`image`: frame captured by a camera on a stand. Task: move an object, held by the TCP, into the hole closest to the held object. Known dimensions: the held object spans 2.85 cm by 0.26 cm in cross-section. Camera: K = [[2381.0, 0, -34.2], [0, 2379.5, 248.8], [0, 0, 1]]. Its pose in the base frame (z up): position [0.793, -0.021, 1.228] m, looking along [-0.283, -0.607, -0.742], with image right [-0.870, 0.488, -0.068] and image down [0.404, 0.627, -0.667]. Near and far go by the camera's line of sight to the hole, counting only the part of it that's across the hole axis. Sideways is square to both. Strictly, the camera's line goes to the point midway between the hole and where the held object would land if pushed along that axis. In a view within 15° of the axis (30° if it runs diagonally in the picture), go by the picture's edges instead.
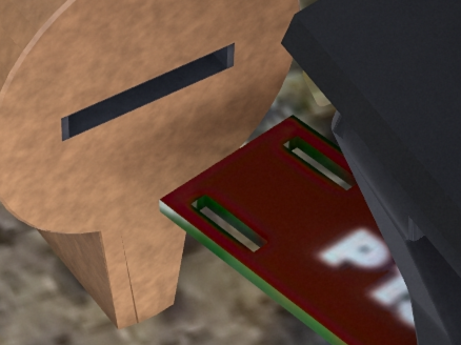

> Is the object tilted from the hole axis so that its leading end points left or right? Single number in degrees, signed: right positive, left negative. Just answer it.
-9
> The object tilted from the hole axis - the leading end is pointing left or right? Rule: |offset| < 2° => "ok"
Left
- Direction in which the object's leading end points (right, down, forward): [-0.62, -0.52, 0.59]
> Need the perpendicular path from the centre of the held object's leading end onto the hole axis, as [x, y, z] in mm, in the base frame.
[0.5, 0.0, -2.5]
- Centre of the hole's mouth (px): [148, 91]
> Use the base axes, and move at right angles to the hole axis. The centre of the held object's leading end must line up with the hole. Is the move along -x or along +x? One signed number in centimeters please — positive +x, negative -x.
0.05
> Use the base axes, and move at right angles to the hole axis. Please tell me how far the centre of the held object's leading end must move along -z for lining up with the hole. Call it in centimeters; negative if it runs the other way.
0.25
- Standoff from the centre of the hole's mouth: 2.24 cm
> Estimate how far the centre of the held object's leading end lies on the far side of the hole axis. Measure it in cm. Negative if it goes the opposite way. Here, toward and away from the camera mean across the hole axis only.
-0.20
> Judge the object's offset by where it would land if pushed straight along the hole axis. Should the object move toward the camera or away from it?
away
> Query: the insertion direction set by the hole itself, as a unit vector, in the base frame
[0.00, -1.00, 0.00]
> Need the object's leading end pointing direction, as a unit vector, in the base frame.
[0.16, -0.99, -0.04]
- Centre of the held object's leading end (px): [226, 162]
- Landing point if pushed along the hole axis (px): [151, 79]
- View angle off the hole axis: 53°
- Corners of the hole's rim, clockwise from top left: [68, 116], [227, 46], [226, 68], [69, 137]
